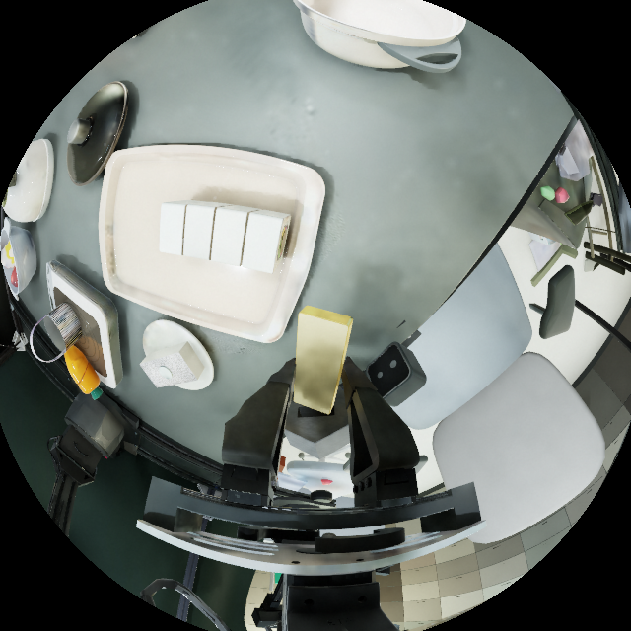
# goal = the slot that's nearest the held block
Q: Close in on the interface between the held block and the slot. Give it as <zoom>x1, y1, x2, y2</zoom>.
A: <zoom>220, 300, 370, 450</zoom>
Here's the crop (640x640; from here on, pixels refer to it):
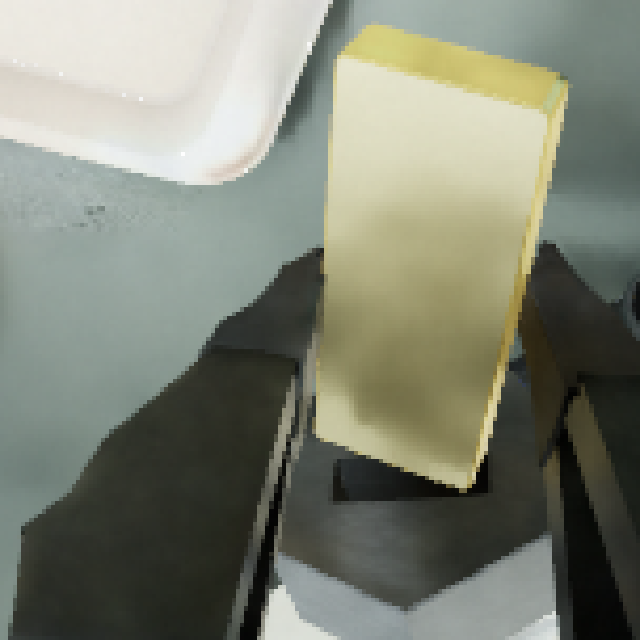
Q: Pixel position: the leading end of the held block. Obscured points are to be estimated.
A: (400, 444)
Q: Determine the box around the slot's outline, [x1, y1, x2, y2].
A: [329, 448, 490, 503]
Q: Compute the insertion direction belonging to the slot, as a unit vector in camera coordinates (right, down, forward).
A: [0.16, 0.87, 0.47]
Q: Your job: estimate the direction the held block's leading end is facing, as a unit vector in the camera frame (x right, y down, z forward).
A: [-0.09, 0.86, 0.50]
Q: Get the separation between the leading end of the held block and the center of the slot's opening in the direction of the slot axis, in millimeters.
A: 12.9 mm
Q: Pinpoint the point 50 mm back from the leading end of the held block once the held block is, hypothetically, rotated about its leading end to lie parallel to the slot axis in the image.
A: (344, 224)
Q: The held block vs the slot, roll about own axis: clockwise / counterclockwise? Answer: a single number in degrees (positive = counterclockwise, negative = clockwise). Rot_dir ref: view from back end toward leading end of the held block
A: -19
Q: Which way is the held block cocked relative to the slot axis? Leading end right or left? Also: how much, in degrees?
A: Left, 14°
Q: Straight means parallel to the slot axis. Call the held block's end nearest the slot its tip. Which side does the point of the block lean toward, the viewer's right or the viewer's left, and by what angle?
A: The viewer's left, 14°
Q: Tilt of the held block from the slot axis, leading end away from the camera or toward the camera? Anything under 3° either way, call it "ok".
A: Away
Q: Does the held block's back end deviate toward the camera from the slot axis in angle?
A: Yes
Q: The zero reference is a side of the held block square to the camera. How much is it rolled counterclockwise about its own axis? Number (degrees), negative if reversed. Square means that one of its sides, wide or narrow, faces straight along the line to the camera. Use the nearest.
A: -15
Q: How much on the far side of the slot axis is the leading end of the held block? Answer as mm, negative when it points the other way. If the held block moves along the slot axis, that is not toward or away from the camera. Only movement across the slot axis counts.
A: -2.6
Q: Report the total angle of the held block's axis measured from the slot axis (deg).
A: 15°
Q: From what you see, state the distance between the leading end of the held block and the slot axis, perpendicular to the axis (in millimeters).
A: 2.6 mm
